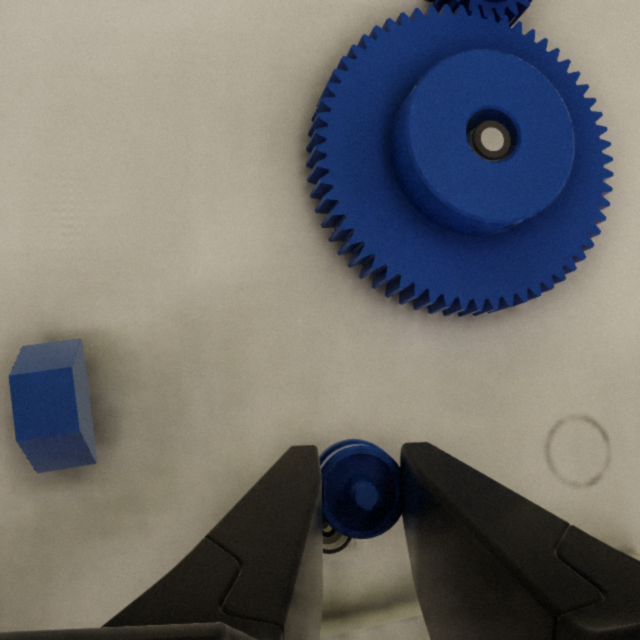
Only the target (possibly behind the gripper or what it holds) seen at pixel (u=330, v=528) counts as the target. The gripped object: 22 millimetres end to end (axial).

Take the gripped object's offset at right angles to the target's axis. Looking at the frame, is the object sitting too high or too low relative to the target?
Too high
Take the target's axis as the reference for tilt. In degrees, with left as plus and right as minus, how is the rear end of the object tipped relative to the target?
+9°
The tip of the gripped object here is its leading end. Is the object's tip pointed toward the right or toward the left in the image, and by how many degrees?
Toward the right, 9°
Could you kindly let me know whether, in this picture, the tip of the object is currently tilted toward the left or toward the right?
The tip is tilted toward the right.
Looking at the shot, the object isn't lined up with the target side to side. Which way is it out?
Right
